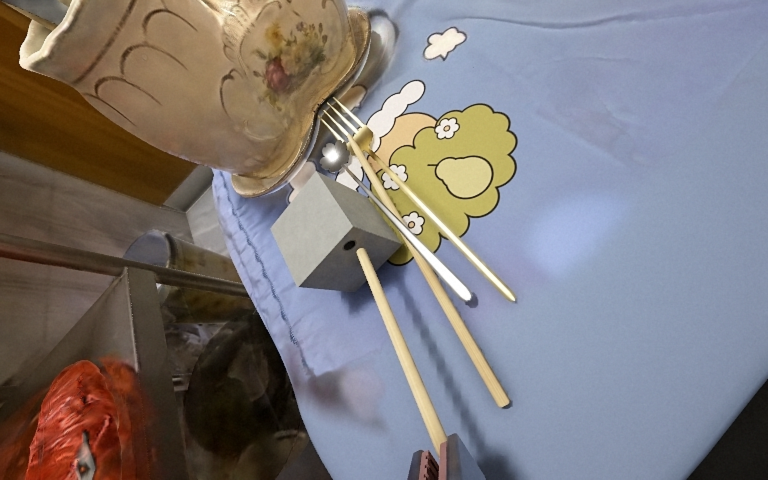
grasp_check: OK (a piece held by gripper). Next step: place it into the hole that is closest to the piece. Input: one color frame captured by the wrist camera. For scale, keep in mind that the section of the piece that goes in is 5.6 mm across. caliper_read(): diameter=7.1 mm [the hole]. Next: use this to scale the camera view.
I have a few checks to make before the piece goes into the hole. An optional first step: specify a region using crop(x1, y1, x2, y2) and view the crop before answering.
crop(310, 200, 410, 300)
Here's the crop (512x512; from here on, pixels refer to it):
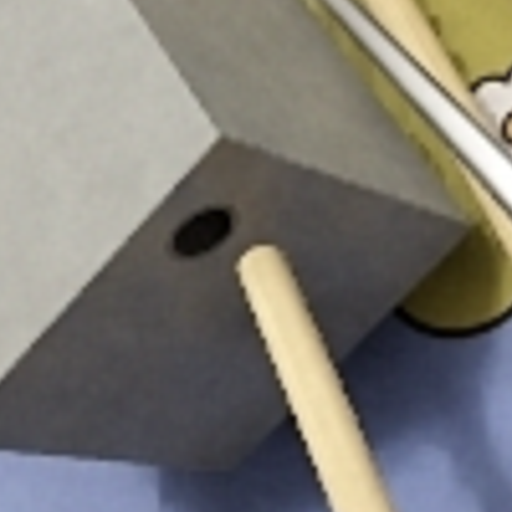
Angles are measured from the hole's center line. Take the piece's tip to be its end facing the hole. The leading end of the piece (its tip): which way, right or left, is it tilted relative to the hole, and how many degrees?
Right, 9°
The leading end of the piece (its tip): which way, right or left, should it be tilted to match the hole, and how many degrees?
Left, 9°
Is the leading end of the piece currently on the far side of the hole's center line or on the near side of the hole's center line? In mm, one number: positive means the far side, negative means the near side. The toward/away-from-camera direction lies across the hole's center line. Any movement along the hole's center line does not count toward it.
5.3
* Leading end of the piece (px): (258, 256)
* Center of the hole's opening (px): (202, 233)
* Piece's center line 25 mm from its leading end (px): (337, 446)
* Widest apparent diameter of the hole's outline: 66 px
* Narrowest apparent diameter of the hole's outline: 36 px
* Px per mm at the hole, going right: 9.2
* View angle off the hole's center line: 57°
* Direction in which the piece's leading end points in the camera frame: [-0.37, -0.76, 0.53]
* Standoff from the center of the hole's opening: 3.0 mm
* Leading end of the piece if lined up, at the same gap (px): (215, 252)
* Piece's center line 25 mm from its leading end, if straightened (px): (370, 430)
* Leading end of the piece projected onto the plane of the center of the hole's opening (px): (245, 236)
